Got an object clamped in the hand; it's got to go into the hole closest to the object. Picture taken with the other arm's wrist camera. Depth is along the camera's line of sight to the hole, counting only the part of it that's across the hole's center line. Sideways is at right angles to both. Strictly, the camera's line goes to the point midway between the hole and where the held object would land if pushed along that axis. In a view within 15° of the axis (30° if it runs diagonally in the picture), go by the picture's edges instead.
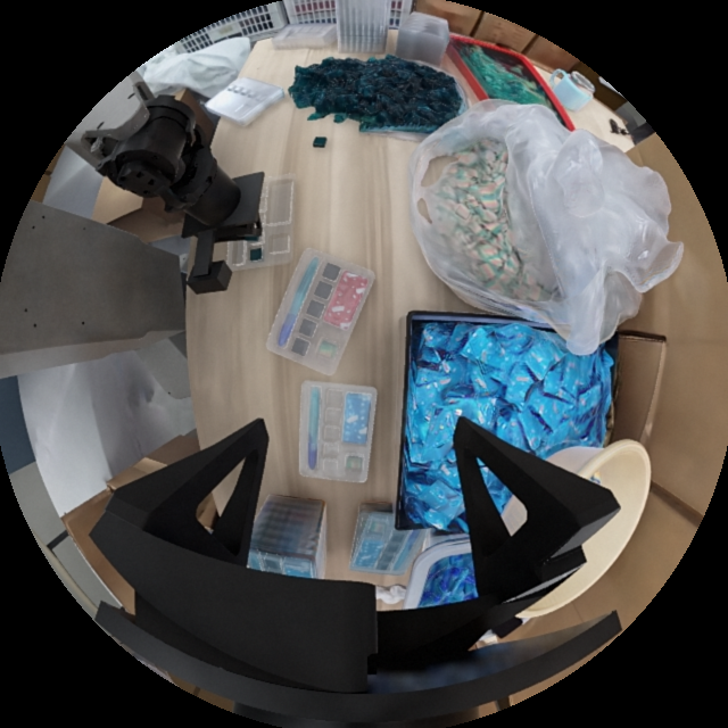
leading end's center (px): (253, 235)
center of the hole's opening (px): (255, 235)
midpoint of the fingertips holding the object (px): (254, 234)
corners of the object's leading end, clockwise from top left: (249, 229), (261, 229), (258, 242), (246, 242)
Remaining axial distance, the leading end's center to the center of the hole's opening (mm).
Can't tell exactly at this size: probably 0 to 14 mm. A closer look would help.
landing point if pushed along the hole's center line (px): (254, 235)
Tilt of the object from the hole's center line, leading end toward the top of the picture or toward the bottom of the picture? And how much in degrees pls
Hard to tell from this view: probably between 14° up and 25° down. I'd look again from closer, or from another side.
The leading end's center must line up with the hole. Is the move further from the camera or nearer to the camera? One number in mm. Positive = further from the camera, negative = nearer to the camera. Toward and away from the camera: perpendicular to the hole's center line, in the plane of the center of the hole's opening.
-1.9
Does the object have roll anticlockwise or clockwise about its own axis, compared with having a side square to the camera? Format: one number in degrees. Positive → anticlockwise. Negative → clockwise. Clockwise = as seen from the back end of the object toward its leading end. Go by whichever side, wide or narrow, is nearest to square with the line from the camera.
30
